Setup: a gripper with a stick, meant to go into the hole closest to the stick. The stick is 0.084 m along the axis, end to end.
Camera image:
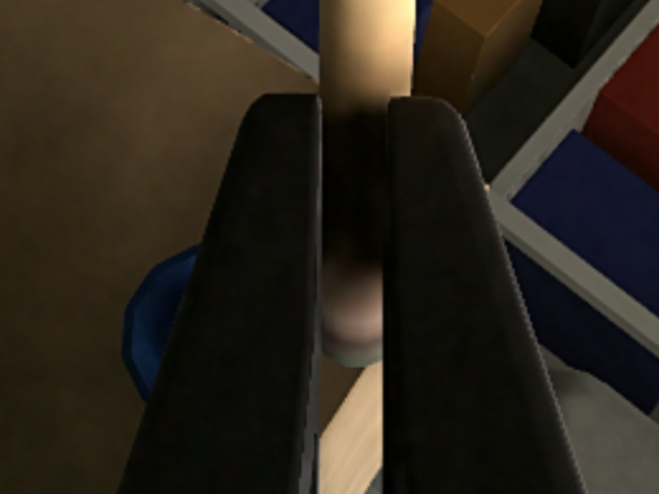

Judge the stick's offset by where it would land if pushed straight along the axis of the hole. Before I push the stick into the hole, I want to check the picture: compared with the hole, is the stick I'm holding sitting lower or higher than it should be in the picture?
lower
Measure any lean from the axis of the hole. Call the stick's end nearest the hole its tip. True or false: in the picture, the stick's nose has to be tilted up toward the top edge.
True
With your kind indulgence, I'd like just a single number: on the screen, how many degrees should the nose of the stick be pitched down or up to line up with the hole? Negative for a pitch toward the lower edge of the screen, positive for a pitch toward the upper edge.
+24°
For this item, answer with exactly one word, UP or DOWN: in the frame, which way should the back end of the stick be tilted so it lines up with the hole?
DOWN
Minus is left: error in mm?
8.3 mm
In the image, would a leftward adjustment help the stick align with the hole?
Yes
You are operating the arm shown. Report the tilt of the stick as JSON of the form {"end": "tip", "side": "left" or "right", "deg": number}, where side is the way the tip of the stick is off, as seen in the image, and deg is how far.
{"end": "tip", "side": "left", "deg": 2}
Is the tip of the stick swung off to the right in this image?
No.
